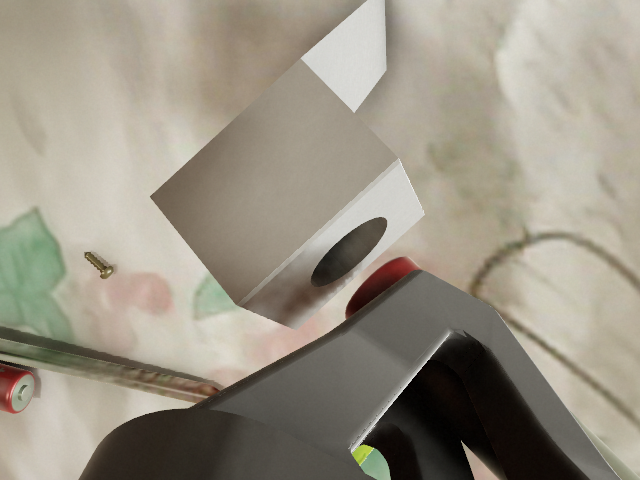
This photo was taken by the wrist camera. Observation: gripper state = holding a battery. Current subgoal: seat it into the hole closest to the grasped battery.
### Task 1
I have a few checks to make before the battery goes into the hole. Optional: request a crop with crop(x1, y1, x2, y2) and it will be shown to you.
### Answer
crop(270, 210, 420, 360)
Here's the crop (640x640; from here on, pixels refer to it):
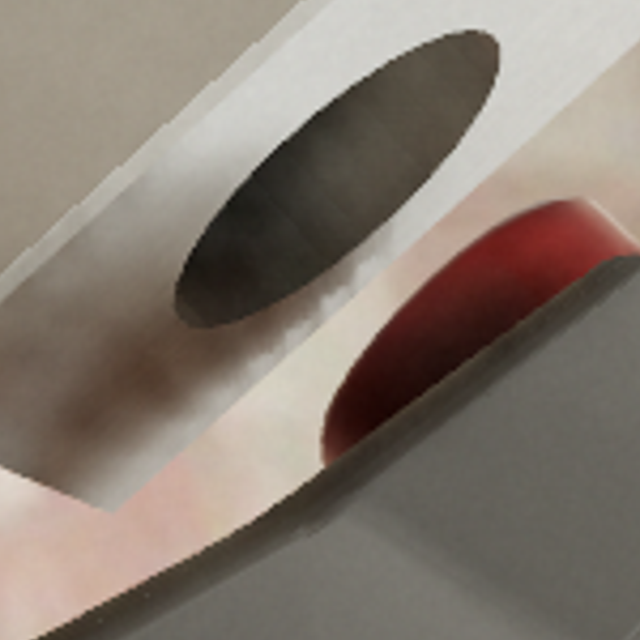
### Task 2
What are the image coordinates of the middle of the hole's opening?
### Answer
(339,182)
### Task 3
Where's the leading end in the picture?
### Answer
(428,304)
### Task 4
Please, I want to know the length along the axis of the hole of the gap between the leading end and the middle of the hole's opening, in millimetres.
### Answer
4.8
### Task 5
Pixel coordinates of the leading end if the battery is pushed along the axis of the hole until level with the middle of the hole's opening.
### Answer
(345,212)
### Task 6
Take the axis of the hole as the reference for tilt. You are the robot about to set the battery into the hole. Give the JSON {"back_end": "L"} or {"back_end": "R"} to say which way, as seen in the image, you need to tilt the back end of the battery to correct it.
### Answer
{"back_end": "L"}
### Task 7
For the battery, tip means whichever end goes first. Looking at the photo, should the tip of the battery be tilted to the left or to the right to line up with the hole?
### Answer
To the right.
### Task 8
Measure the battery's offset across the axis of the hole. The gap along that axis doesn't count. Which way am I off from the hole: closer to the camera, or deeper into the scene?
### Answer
Deeper into the scene.
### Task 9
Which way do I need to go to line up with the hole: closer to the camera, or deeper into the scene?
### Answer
Closer to the camera.
